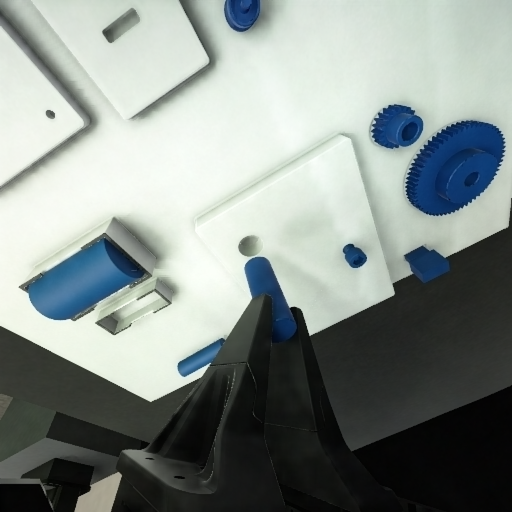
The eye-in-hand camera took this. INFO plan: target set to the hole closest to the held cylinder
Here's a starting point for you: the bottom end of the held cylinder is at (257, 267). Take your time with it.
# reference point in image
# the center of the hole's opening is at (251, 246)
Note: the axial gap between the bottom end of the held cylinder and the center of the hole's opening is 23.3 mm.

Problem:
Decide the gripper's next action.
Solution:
It's lined up and straight, so slide it straight in.
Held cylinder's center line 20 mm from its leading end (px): (265, 289)
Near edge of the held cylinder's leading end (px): (254, 256)
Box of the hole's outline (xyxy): [238, 235, 263, 256]
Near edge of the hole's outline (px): (247, 236)
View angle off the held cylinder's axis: 38°
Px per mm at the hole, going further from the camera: 1.2
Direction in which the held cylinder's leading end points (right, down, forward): [-0.20, -0.55, 0.81]
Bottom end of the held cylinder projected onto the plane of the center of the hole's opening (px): (251, 246)
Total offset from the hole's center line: 0.2 mm
